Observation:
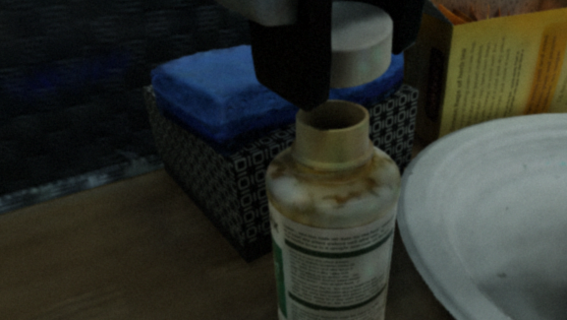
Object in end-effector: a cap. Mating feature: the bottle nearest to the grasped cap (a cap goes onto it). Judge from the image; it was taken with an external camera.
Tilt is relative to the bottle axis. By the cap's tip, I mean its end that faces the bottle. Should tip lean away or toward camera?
toward
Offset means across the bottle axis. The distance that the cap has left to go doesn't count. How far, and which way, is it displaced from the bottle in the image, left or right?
1.9 mm right
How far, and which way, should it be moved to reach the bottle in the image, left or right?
1.9 mm left
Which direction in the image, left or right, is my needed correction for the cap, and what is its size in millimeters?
Left, 1.9 mm
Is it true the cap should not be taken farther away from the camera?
Yes
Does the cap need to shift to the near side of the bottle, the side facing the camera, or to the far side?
near
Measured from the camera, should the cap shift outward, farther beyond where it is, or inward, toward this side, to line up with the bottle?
Inward
